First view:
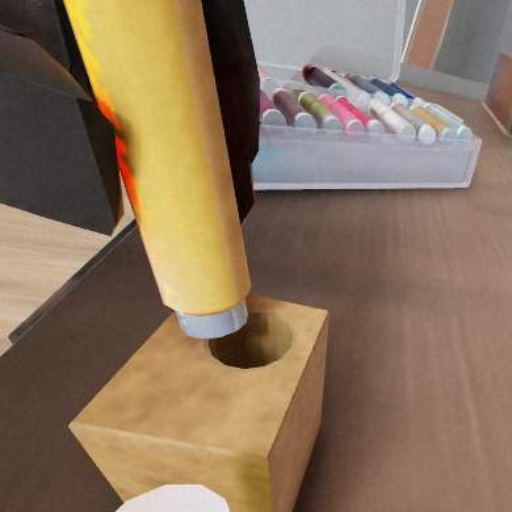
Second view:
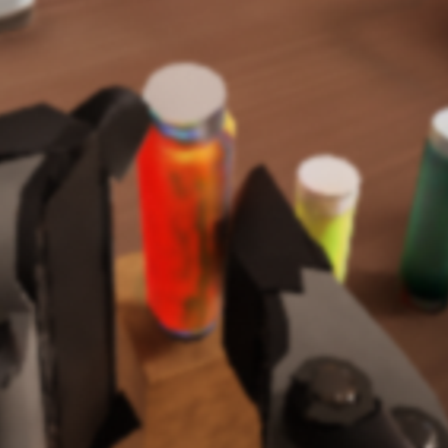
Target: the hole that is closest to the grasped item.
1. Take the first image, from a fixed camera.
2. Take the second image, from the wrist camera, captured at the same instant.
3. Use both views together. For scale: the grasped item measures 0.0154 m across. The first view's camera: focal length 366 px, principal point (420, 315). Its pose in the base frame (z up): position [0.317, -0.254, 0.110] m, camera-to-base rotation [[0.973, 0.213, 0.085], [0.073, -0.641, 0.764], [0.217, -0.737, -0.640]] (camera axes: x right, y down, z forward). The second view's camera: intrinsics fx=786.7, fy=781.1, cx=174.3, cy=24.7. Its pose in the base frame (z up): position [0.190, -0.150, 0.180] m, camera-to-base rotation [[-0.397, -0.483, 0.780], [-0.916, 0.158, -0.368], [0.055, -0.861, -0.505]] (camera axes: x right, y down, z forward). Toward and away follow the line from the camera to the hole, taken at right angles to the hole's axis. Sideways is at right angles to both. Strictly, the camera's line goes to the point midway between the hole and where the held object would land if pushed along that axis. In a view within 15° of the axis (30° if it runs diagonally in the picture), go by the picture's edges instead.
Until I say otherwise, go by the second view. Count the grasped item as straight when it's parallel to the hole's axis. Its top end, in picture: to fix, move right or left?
right
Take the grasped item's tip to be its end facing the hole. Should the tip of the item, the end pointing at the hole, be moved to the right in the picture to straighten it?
No
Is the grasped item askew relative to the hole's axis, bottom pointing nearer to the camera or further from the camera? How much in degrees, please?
10° further
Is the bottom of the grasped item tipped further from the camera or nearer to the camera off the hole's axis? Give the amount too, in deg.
10° further
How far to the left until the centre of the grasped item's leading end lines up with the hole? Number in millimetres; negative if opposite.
3
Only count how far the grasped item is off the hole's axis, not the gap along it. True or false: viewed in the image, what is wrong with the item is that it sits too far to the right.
True
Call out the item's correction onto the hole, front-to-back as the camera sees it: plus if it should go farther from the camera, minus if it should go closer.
+7 mm
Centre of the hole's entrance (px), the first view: (252, 338)
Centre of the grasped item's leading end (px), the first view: (215, 321)
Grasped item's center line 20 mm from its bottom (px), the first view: (192, 226)
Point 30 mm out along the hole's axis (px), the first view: (237, 203)
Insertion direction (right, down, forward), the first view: [-0.22, 0.74, 0.64]
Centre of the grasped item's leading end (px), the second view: (187, 314)
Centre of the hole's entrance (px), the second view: (176, 288)
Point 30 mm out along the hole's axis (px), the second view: (185, 179)
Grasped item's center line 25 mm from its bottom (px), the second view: (186, 241)
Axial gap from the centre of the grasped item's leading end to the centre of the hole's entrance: 2 mm
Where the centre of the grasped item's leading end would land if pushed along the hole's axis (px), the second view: (186, 319)
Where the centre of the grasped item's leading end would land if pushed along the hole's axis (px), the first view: (216, 326)
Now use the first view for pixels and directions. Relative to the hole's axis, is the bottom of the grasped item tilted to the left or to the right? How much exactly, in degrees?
3° right
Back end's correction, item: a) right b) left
a
